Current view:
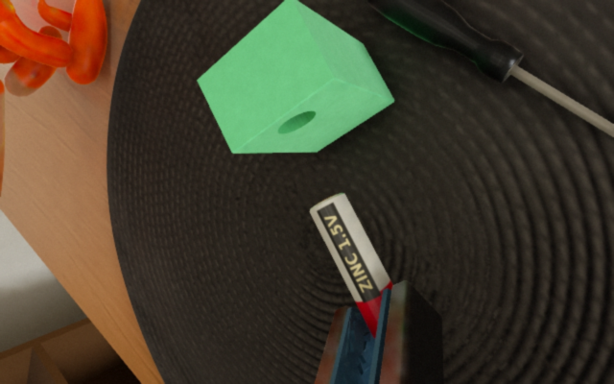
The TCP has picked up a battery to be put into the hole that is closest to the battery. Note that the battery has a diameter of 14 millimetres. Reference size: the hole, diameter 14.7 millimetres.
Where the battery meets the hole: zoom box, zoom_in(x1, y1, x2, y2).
zoom_in(200, 30, 550, 380)
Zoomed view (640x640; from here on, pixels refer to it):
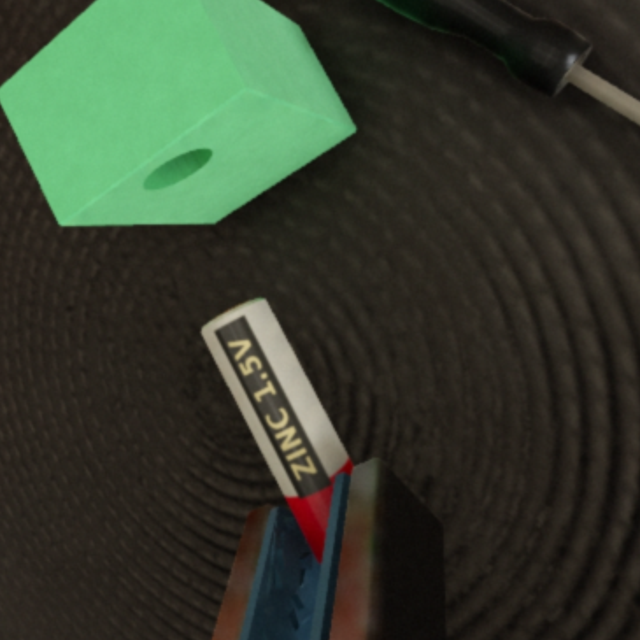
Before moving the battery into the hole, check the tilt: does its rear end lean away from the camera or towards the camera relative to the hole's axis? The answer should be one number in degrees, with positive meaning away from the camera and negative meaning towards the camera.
0.4
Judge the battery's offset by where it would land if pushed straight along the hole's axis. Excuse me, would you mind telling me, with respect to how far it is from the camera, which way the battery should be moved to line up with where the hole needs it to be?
Nearer the camera
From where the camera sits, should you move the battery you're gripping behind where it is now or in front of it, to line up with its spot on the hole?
In front
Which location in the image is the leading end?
[230, 311]
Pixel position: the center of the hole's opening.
[177, 169]
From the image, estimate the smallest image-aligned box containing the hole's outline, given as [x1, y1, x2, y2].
[142, 148, 212, 190]
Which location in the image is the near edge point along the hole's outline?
[172, 158]
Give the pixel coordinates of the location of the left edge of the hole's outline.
[143, 187]
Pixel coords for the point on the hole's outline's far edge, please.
[182, 180]
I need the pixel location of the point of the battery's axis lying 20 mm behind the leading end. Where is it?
[279, 404]
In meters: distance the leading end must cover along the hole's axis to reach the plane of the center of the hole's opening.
0.0281 m
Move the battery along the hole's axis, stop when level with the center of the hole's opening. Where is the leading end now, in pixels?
[166, 186]
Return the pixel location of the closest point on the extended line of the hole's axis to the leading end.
[244, 300]
